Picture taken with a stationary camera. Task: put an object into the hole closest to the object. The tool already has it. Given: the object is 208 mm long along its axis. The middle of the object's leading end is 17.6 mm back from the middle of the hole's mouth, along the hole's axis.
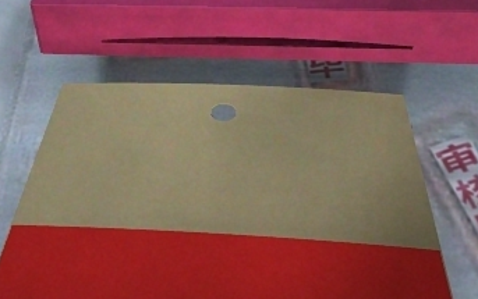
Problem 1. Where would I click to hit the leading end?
(228, 86)

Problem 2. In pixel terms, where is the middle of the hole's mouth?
(253, 41)

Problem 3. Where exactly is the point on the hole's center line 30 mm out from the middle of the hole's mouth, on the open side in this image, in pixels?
(253, 135)

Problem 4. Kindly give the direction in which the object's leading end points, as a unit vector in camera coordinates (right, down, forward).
[0.11, -0.62, 0.77]

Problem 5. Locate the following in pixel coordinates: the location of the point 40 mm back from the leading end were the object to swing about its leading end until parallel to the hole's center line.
(220, 253)

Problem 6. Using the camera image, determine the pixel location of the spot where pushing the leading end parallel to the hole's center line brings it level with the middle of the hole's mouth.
(230, 35)

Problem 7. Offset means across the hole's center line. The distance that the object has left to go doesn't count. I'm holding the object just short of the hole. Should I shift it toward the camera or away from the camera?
I should shift it away from the camera.

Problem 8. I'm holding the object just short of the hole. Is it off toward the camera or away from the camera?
It's off toward the camera.

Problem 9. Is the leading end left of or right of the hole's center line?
Left

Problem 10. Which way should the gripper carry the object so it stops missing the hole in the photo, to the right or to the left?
It should carry it to the right.
